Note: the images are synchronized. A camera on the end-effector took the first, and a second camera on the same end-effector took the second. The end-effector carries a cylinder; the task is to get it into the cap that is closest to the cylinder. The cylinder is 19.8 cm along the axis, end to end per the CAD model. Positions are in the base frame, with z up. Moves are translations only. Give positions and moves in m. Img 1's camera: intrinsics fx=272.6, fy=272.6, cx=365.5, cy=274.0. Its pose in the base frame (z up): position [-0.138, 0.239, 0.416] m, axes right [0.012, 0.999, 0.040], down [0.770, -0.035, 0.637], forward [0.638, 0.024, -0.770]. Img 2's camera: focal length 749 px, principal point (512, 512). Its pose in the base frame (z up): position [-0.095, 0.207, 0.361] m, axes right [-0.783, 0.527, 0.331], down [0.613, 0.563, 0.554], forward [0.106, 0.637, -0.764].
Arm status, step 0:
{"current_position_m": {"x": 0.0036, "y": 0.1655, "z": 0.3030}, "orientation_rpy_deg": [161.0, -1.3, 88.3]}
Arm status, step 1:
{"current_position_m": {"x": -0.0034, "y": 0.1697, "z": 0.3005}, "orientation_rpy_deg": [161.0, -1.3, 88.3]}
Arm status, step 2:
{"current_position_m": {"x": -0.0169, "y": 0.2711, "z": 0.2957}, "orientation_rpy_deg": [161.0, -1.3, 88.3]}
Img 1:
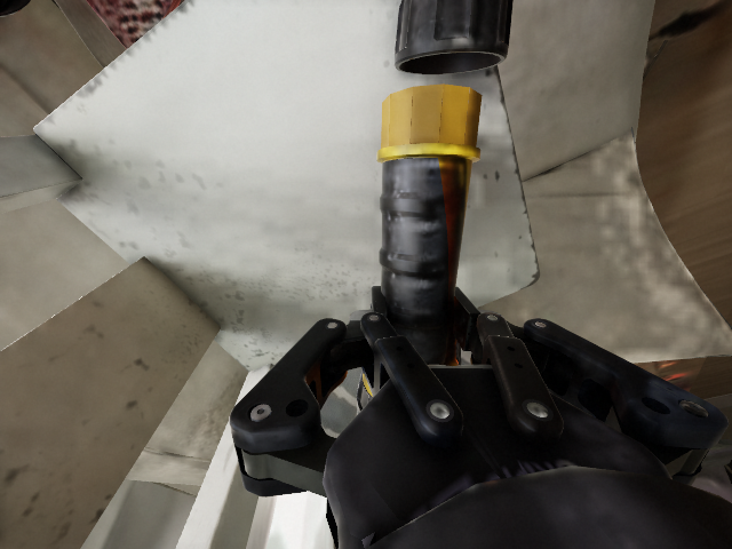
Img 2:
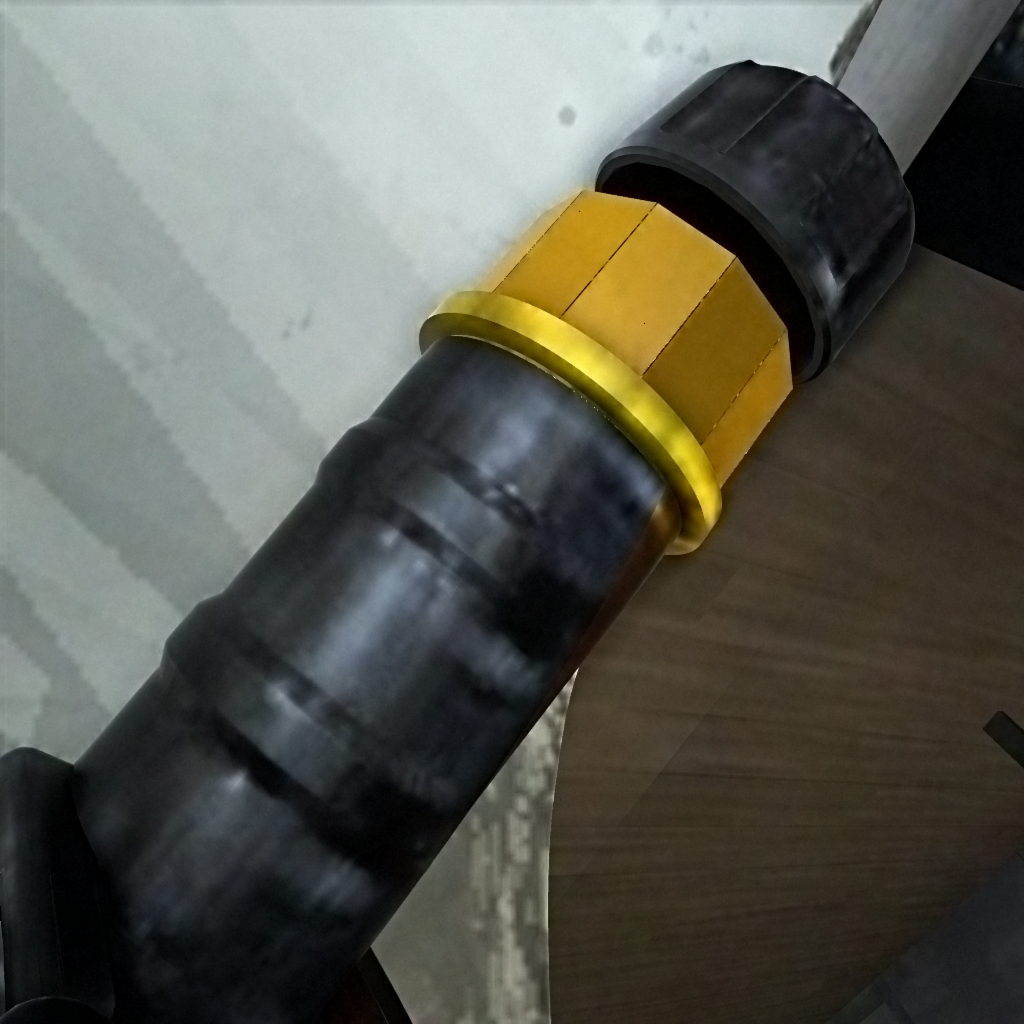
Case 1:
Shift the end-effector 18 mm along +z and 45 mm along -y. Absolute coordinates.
{"x": -0.0169, "y": 0.2261, "z": 0.3137}
